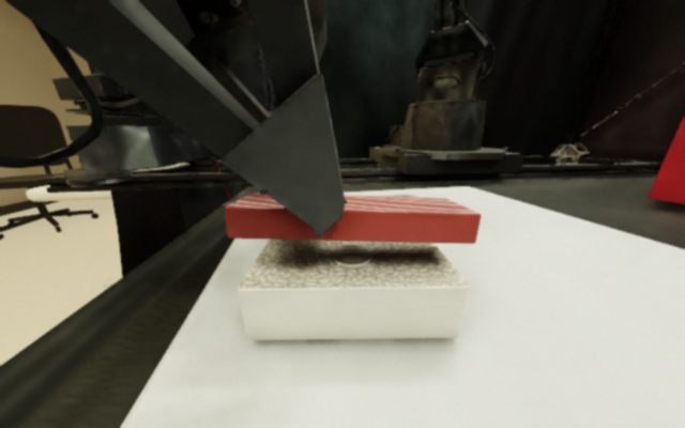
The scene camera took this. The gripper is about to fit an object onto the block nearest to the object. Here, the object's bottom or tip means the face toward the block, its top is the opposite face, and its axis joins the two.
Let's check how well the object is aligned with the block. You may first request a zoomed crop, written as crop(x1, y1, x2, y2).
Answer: crop(220, 108, 540, 428)
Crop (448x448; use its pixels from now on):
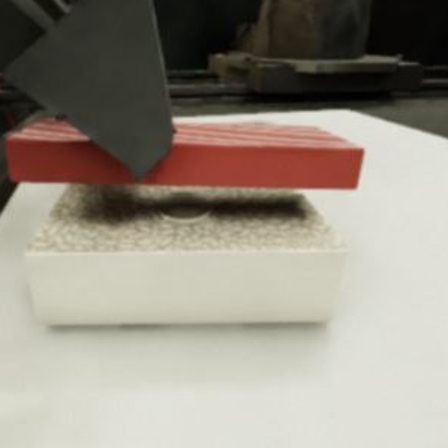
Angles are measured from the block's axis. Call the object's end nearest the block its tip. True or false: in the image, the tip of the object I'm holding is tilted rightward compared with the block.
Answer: False
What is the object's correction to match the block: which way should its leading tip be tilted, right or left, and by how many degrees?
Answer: Right, 2 degrees
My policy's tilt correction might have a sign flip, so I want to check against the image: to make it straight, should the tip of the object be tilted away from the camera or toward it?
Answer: The tip should be tilted away from the camera.
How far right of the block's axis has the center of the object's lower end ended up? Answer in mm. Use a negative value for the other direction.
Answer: 0.0
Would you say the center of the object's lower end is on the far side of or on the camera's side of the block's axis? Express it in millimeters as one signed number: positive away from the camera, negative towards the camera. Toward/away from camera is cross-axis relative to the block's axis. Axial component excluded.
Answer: 0.0
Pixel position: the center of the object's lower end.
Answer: (184, 168)
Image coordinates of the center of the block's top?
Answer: (183, 203)
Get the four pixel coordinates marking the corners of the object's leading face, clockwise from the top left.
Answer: (7, 183), (49, 151), (309, 157), (362, 191)
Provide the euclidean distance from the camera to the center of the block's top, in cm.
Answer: 8.2 cm
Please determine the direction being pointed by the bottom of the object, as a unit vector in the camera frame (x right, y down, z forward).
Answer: [-0.03, 0.96, 0.27]
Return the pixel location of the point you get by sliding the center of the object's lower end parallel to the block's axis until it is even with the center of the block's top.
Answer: (183, 204)
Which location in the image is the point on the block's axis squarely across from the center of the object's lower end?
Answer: (184, 168)
